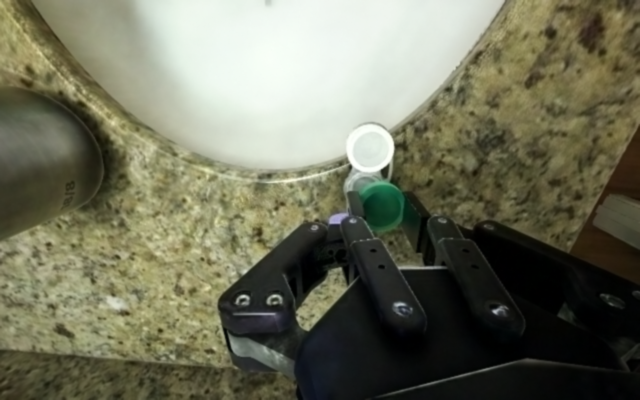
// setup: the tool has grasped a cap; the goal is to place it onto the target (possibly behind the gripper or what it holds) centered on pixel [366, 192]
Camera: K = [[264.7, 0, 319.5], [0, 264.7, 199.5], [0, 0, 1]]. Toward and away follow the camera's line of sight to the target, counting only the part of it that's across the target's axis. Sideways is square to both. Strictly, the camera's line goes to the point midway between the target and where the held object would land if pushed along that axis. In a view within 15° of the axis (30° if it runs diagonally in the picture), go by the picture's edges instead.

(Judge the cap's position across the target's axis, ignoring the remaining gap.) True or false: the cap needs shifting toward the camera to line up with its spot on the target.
True
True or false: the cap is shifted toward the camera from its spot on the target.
False
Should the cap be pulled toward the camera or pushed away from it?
pulled
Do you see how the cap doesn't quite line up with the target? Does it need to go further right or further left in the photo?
It needs to go further left.
